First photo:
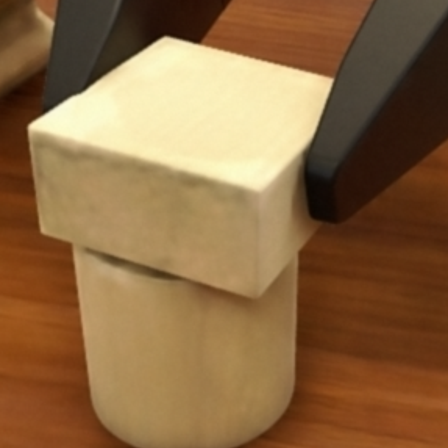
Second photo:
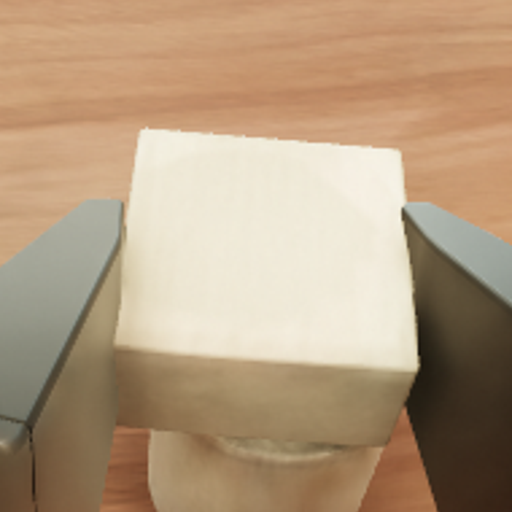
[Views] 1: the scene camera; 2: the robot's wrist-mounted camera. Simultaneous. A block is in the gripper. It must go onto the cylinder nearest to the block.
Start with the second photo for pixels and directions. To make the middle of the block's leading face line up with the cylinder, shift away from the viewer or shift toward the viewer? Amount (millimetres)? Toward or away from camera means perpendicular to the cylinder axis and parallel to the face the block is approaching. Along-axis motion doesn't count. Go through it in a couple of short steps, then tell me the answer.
The second photo: bottom at [255, 325], cylinder at [285, 345]
The first photo: bottom at [207, 208], cylinder at [186, 212]
Let g be the gap along the axis, d the offset away from the second photo's camera, and s the offset to the right in the second photo
s ≈ -3.7 mm
In the second photo it looks 1.4 mm out along the axis: 0.6 g + 0.8 d + 0.02 s = 1.4
In the first photo it looks 0.3 mm out along the axis: 0.83 g - 0.43 d + 0.35 s = 0.3
Solving: g = 2.1 mm, d = 0.3 mm
Answer: Toward, 0.3 mm
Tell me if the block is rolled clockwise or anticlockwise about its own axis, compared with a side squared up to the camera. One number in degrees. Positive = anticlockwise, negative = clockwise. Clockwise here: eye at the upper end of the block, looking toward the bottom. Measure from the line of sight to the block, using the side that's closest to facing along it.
6
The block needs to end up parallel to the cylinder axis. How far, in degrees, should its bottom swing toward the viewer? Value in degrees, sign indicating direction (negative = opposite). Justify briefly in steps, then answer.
Bottom at [255, 325]
10 mm back along its center line: [264, 269]
If it were straight, that would be at [265, 267]
The difference has a component of 1.8 px toward the viewer
At about 7.31 px/mm, that's 1.8 / 7.31 = 0.2 mm
Its upper end leans asin(0.2 / 10) = 1° that way, so its bottom points away from the viewer
Answer: 1
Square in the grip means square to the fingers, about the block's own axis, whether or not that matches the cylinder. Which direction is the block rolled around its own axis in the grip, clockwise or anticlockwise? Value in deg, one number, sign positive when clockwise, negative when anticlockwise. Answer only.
6
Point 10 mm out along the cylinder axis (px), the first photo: [182, 145]
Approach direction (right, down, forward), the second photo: [-0.01, 0.73, 0.68]
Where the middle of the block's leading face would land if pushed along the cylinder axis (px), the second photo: [253, 337]
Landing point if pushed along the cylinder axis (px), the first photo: [208, 222]
